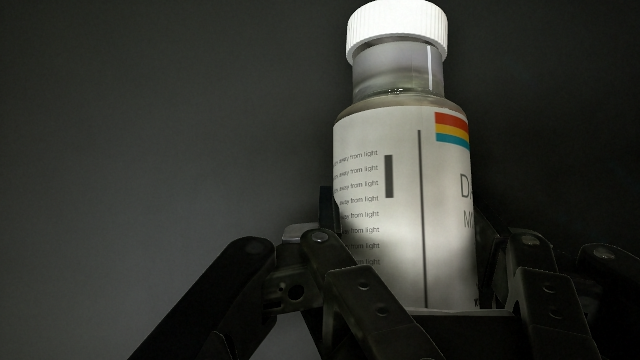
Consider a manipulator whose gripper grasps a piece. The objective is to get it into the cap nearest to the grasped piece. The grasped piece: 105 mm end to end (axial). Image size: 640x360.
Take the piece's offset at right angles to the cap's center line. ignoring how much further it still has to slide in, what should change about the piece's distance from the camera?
make it farther
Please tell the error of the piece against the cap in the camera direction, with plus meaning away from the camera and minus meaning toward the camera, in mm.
-1.9 mm
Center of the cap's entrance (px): (395, 57)
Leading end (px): (396, 63)
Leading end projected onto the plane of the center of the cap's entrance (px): (396, 55)
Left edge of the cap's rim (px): (351, 58)
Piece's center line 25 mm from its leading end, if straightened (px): (394, 124)
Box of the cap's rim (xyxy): [351, 35, 440, 75]
